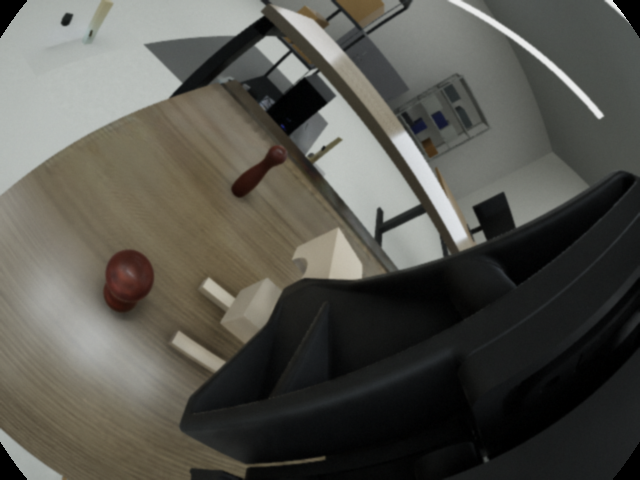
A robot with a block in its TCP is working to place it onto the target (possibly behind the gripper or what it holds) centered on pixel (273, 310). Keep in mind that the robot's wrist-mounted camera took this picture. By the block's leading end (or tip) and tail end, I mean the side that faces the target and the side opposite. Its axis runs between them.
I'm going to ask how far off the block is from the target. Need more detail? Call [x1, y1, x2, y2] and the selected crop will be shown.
[210, 230, 400, 420]
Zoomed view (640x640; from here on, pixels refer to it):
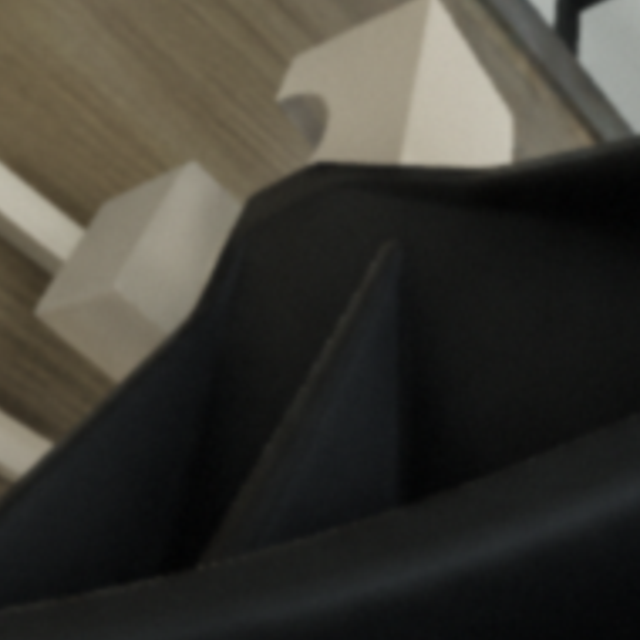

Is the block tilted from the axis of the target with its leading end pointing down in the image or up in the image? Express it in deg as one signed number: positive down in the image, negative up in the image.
0.7

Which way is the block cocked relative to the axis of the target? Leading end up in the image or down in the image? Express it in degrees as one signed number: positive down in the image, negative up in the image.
0.7

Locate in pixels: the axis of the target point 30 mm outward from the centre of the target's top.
(337, 228)

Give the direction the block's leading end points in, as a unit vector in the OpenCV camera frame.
[-0.84, 0.40, 0.37]

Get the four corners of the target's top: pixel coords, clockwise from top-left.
(193, 154), (297, 255), (236, 388), (113, 285)

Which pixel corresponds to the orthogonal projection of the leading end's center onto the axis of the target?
(296, 242)

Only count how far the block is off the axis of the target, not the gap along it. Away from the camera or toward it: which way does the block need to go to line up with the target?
toward

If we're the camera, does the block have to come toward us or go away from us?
toward us

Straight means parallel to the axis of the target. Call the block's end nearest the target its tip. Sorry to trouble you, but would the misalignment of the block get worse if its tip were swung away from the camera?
No

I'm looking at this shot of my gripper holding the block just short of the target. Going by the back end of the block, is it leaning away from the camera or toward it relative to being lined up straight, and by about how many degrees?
Away from the camera, 12.4°

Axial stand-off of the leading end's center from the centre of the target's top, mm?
21 mm

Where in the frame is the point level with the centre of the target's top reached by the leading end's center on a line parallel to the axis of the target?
(219, 258)
